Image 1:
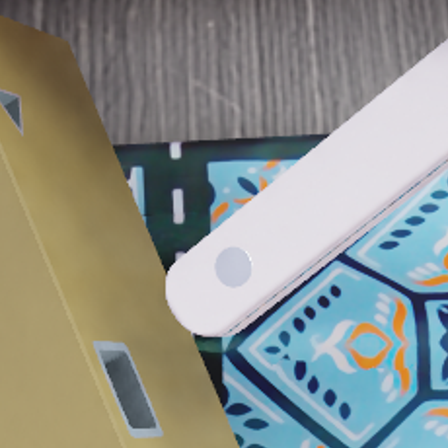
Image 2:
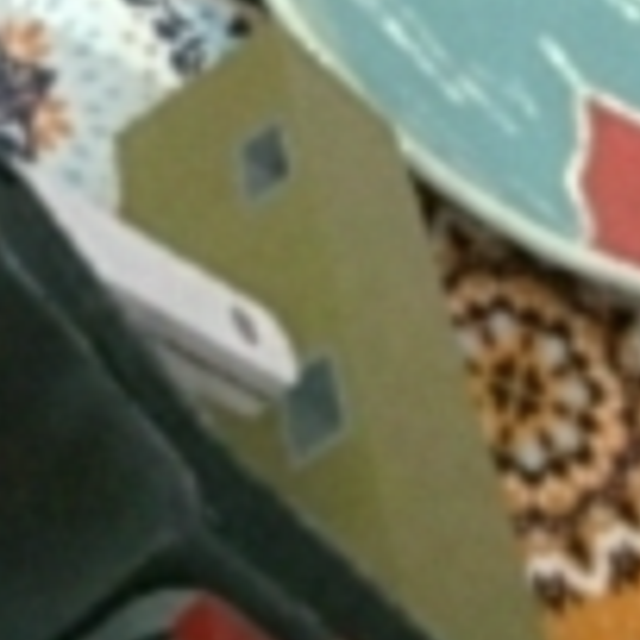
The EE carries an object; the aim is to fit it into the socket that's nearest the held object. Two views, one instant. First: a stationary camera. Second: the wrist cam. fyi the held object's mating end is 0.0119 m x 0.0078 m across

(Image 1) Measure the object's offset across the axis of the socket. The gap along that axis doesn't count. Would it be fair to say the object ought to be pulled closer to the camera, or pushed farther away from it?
pushed
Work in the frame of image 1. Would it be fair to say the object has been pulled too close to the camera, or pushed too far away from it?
pulled
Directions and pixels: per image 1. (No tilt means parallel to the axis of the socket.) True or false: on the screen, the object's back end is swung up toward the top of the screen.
True
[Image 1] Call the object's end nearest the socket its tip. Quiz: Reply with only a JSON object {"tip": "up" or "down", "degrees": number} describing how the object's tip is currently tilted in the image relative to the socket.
{"tip": "down", "degrees": 9.2}
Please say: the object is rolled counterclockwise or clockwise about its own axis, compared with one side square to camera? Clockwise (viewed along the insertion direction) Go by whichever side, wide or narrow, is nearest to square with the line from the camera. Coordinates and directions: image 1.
clockwise
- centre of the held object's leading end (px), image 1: (184, 315)
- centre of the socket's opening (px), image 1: (128, 389)
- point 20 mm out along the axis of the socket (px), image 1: (241, 328)
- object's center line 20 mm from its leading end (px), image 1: (292, 229)
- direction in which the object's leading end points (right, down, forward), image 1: [-0.75, 0.54, 0.37]
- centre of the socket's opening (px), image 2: (312, 404)
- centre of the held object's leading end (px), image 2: (272, 372)
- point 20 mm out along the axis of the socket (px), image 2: (220, 334)
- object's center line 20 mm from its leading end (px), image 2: (179, 318)
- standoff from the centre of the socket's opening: 14.1 mm
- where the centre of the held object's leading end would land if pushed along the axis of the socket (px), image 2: (336, 421)
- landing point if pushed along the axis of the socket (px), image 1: (105, 359)
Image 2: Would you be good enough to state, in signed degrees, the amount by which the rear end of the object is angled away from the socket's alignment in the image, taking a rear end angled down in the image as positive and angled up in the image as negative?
+4.8°
